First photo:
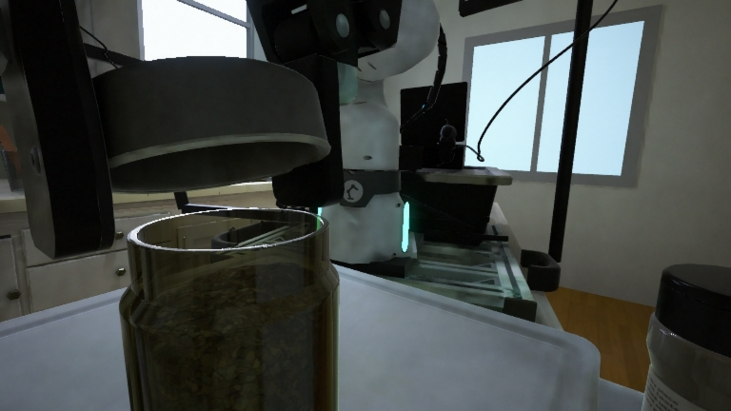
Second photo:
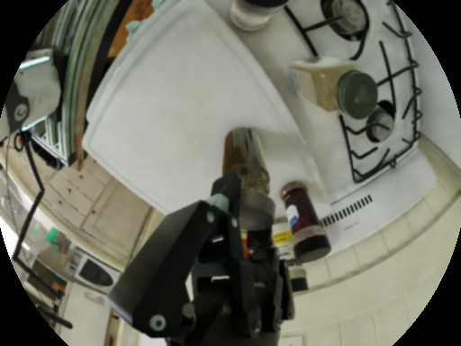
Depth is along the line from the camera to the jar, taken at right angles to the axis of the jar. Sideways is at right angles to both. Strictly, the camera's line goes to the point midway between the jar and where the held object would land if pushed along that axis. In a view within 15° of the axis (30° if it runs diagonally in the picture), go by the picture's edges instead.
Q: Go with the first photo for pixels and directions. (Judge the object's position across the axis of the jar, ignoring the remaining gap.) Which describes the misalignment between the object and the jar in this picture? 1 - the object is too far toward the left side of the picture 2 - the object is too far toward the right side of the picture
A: 1
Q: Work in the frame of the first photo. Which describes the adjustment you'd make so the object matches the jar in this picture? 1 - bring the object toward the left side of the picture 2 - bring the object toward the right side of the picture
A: 2
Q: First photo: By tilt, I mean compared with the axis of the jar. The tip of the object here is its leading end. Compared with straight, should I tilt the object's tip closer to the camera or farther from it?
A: Farther from the camera.
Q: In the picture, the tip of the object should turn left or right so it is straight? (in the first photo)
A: left
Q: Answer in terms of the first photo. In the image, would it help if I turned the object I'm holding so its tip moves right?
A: No
